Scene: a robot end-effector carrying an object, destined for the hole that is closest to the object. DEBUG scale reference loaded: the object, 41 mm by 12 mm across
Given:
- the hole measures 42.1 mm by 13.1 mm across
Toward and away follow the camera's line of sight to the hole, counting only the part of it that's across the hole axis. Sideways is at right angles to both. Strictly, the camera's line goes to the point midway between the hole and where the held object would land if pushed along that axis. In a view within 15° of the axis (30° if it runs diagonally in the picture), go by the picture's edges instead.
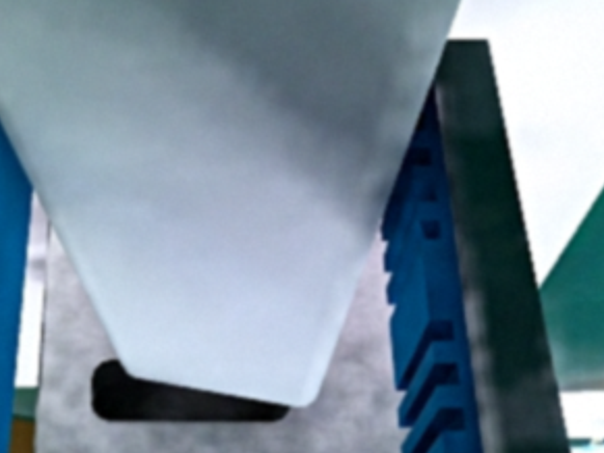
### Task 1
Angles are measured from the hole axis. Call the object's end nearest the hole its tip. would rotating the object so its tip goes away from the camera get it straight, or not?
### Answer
no
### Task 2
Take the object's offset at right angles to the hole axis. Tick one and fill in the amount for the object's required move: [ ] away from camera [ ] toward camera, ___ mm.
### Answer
Toward camera, 5 mm
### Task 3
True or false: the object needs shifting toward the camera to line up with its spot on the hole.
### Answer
True
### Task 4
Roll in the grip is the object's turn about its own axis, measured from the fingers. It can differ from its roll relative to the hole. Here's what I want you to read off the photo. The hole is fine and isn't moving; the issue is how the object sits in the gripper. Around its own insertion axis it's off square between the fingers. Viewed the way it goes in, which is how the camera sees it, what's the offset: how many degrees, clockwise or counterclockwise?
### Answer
12 degrees clockwise
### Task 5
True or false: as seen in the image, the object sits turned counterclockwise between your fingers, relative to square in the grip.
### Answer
False
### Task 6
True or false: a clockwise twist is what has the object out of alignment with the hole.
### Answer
True
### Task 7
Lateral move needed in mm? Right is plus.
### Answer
-3 mm
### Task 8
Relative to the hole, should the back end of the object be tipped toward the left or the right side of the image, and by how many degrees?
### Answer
Toward the right side, 7 degrees
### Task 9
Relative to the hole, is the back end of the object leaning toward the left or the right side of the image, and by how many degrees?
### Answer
Toward the left side, 7 degrees
